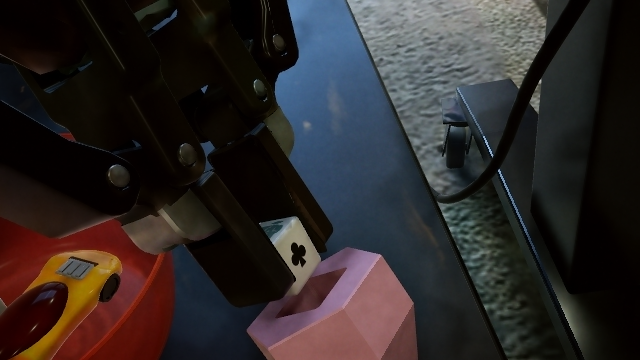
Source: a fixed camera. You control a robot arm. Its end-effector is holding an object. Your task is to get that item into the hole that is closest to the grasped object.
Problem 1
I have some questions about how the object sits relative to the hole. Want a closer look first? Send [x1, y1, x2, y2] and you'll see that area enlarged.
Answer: [250, 180, 400, 330]
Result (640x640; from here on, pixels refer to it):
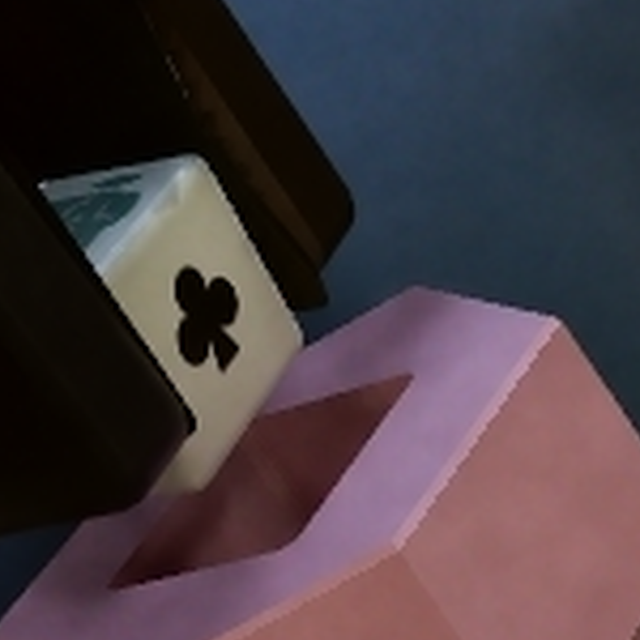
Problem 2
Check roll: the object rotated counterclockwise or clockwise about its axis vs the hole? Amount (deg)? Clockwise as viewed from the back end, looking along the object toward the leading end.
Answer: Counterclockwise, 2°
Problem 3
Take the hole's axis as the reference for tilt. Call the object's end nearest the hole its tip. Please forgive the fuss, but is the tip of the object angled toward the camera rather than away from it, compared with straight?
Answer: No
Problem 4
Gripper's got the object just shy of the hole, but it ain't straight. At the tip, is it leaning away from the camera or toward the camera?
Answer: Away
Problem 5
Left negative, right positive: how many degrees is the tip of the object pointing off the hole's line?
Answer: -5°
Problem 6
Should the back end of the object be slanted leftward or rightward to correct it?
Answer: It should be slanted leftward.
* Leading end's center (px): (168, 428)
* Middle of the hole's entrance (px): (260, 481)
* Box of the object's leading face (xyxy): [14, 340, 320, 516]
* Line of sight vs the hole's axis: 71°
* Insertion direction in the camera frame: [0.55, 0.81, 0.20]
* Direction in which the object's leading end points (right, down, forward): [0.44, 0.84, 0.33]
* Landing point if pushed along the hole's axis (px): (220, 501)
